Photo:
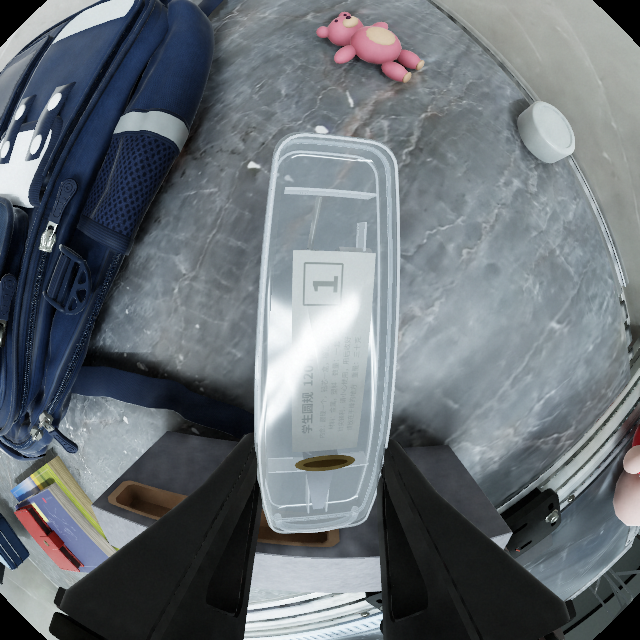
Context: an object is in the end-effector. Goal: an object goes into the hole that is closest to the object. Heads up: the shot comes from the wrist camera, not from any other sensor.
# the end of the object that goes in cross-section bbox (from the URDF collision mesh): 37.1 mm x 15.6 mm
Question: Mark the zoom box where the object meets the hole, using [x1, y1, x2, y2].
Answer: [220, 250, 590, 620]
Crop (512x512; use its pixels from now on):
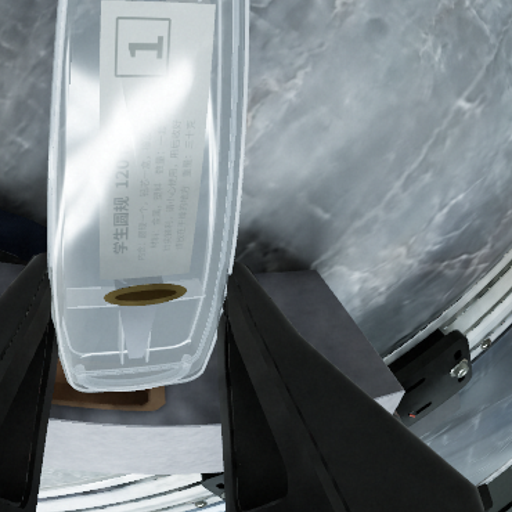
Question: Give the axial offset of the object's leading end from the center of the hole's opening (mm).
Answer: 0.5 mm
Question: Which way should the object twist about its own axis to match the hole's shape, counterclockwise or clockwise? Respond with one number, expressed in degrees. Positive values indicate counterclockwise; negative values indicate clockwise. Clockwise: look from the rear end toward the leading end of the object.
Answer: -11
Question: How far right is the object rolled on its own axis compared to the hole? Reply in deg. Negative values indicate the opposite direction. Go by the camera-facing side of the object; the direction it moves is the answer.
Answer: 11
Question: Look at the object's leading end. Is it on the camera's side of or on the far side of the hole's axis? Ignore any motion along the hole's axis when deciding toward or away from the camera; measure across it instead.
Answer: camera's side
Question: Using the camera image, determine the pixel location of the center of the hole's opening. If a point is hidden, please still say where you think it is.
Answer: (88, 383)
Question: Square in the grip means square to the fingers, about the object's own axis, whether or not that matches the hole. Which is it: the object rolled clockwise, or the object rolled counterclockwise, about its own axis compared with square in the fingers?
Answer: counterclockwise
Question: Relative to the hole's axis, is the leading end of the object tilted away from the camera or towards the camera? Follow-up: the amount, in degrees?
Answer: away, 9 degrees
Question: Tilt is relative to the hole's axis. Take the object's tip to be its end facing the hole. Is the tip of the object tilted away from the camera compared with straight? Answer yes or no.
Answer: yes
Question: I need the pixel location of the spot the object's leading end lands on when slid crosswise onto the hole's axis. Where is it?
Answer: (88, 382)
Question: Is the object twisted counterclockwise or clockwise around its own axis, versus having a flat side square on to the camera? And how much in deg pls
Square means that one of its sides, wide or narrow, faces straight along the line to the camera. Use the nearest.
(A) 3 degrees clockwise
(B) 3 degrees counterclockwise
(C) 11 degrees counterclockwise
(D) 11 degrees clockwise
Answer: C
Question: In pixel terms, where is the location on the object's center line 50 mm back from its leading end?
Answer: (139, 276)
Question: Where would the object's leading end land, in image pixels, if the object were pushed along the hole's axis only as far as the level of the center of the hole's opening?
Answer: (133, 387)
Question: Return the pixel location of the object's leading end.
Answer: (133, 386)
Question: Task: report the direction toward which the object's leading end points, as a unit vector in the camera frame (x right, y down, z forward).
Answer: [-0.04, 0.96, 0.27]
